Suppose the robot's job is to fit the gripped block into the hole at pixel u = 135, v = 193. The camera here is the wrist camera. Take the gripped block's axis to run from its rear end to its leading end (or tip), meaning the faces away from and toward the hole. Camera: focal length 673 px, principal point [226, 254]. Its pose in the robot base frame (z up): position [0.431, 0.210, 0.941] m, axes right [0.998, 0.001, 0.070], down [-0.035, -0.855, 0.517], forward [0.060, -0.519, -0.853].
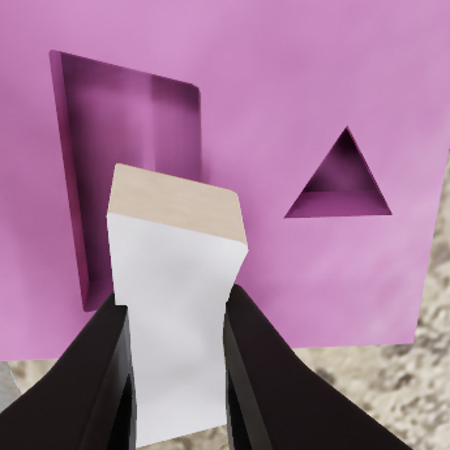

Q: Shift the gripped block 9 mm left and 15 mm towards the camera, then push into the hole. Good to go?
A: Yes. It's already straight, so go ahead.
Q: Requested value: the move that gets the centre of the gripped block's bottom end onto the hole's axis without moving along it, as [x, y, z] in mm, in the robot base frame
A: [-7.8, 15.8, 0.0]
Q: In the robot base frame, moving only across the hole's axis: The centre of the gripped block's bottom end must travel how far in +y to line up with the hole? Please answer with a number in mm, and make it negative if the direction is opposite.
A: 16
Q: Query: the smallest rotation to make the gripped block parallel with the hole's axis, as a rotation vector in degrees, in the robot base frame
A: [0, 0, 0]
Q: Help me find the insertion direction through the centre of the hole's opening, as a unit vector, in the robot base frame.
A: [0.00, 0.00, -1.00]
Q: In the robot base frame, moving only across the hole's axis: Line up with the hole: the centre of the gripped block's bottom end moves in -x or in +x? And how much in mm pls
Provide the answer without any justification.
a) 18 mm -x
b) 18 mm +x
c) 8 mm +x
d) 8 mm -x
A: d
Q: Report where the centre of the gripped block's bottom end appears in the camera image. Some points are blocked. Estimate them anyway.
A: [181, 281]
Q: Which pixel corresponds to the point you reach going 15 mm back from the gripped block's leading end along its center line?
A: [183, 330]
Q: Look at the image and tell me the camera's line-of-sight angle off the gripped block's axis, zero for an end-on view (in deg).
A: 34°
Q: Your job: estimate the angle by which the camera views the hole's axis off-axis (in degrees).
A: 26°
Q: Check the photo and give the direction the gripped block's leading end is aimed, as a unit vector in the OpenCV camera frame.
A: [-0.07, -0.52, 0.85]
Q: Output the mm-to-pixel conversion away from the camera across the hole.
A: 5.0
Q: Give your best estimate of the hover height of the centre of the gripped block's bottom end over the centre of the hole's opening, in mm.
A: 5 mm
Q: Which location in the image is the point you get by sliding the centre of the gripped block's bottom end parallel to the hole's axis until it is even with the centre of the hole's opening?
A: [181, 266]
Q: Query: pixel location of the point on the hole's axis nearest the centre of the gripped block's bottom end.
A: [134, 206]
